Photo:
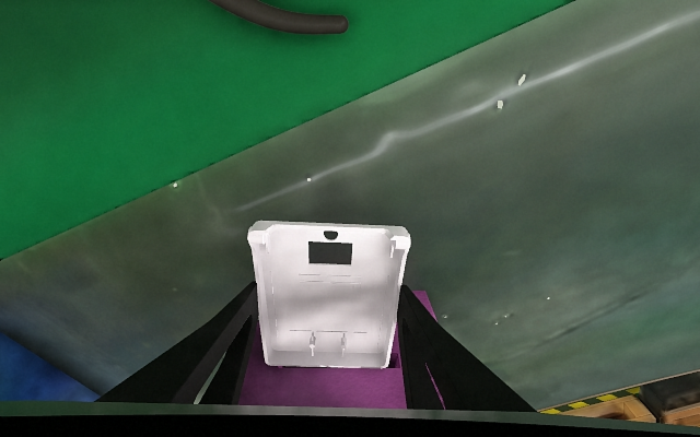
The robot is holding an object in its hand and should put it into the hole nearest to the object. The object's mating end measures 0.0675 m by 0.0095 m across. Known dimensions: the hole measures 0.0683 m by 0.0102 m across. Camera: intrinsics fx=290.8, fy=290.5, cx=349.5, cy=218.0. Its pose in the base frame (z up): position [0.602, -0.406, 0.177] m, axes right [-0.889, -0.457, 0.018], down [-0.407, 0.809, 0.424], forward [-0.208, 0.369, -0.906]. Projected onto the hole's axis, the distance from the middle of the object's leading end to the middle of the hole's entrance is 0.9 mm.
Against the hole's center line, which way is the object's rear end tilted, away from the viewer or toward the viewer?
Toward
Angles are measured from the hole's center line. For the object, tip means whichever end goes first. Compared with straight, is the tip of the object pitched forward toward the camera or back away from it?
The tip is pitched back away from the camera.
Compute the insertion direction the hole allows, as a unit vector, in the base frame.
[-0.43, 0.90, 0.00]
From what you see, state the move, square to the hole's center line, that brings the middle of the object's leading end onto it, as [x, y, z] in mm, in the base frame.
[-6.2, -3.0, -0.9]
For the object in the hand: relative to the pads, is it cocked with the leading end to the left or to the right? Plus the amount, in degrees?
Right, 1°
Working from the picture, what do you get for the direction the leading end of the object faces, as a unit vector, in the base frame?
[-0.41, 0.91, -0.07]
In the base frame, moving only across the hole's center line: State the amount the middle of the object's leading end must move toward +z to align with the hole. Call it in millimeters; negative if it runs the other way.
-1
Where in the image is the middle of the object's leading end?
[327, 360]
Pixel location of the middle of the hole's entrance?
[339, 359]
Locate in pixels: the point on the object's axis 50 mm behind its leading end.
[329, 293]
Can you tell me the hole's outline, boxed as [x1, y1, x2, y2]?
[277, 352, 400, 368]
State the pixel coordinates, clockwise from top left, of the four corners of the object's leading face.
[270, 351], [384, 354], [386, 369], [266, 366]
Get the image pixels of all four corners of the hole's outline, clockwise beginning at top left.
[281, 352], [397, 352], [400, 368], [277, 367]
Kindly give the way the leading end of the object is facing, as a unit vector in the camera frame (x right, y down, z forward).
[-0.05, 0.87, 0.48]
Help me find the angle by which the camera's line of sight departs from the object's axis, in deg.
35°
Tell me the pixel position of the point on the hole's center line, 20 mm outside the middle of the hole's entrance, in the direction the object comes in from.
[340, 334]
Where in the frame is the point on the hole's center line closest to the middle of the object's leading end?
[339, 358]
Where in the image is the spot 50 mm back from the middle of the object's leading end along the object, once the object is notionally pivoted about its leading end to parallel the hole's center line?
[327, 289]
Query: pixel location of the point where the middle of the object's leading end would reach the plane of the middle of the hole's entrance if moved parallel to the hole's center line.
[327, 361]
